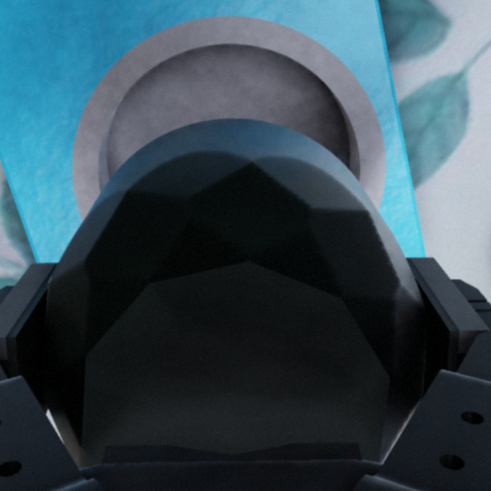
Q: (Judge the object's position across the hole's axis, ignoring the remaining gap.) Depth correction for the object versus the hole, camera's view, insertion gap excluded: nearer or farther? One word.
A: nearer

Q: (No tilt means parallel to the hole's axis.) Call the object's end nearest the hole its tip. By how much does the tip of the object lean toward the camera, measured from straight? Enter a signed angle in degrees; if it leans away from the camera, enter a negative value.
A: -5°

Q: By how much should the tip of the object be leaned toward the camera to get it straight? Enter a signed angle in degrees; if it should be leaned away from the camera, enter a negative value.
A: 5°
